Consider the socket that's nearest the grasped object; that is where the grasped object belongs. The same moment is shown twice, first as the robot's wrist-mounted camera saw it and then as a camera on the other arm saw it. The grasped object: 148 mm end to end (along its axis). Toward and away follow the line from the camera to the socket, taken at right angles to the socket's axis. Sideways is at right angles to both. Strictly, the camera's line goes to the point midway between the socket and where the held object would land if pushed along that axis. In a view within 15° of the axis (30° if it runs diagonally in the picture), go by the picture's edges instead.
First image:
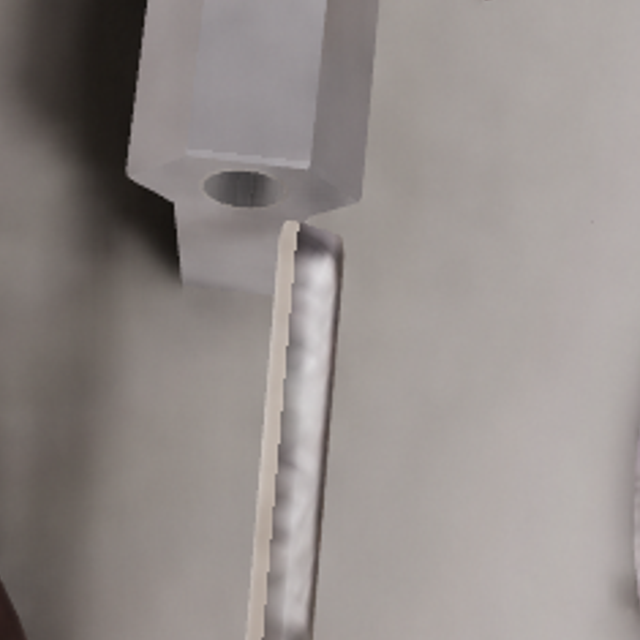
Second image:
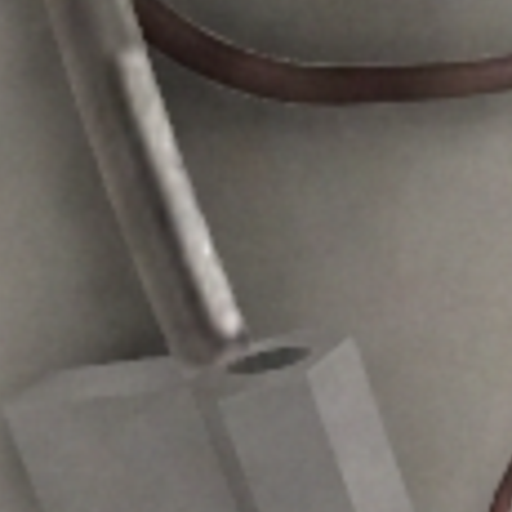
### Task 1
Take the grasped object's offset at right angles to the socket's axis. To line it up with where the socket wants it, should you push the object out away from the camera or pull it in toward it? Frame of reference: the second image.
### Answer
Push out
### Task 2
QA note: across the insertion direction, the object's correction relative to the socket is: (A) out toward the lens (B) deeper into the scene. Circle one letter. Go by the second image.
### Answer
B
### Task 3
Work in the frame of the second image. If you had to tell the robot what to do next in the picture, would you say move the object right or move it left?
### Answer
I'd say move it right.
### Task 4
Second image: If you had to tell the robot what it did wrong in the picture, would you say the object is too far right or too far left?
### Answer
I'd say it's too far left.
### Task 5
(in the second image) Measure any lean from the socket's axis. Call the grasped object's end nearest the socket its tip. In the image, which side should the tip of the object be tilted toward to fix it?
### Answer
Left
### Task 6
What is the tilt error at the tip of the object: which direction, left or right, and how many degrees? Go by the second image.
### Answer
Right, 4°
